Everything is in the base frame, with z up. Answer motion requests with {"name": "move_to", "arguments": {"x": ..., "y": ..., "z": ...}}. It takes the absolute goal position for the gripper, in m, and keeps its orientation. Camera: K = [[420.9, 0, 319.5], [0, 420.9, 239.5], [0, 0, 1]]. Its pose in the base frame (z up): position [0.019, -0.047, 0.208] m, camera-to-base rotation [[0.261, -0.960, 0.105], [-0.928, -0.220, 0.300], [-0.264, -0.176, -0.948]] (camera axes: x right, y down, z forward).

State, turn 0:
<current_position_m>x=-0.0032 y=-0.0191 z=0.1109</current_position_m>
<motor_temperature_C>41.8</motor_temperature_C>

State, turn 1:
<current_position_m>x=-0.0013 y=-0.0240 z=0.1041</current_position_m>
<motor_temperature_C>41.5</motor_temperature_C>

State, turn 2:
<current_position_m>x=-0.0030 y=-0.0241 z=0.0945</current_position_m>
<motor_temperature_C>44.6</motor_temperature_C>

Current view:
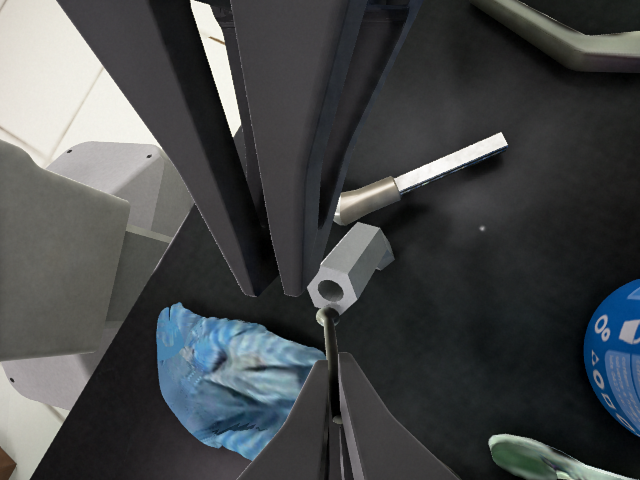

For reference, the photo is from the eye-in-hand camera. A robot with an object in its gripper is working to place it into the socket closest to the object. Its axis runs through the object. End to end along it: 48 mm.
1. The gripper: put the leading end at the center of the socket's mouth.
{"name": "move_to", "arguments": {"x": 0.0053, "y": -0.0232, "z": 0.0965}}
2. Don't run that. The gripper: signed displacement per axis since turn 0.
x=0.0002 y=-0.0050 z=-0.0164
